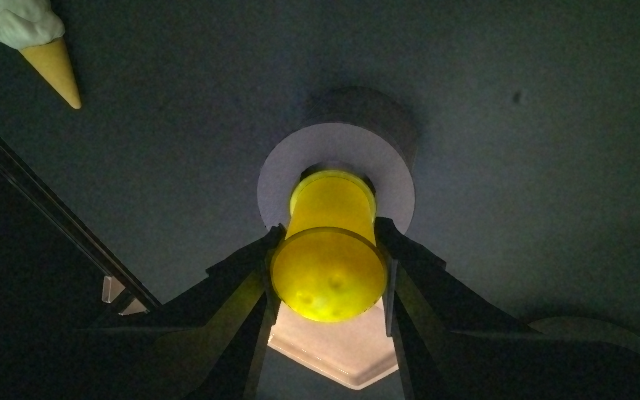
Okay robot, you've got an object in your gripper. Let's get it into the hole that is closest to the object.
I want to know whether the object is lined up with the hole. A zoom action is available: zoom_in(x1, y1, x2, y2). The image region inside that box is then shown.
zoom_in(250, 100, 460, 310)
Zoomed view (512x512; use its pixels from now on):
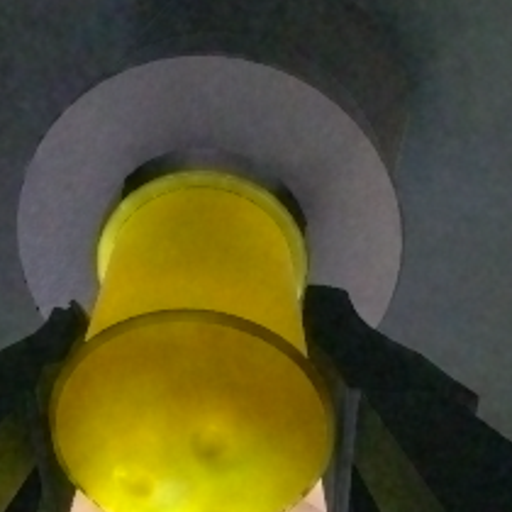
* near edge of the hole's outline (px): [227, 150]
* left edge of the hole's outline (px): [100, 225]
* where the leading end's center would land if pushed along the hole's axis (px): [204, 252]
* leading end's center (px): [201, 265]
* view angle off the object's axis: 28 degrees
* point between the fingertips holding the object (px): [199, 345]
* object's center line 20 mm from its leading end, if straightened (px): [186, 324]
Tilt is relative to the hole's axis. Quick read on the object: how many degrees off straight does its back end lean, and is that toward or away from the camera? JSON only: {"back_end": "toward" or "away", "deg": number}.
{"back_end": "away", "deg": 3}
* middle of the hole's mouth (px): [203, 251]
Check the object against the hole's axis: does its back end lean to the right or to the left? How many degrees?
right, 5 degrees
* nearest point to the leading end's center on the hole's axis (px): [199, 264]
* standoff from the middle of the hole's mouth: 5 mm
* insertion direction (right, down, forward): [0.14, -0.38, 0.91]
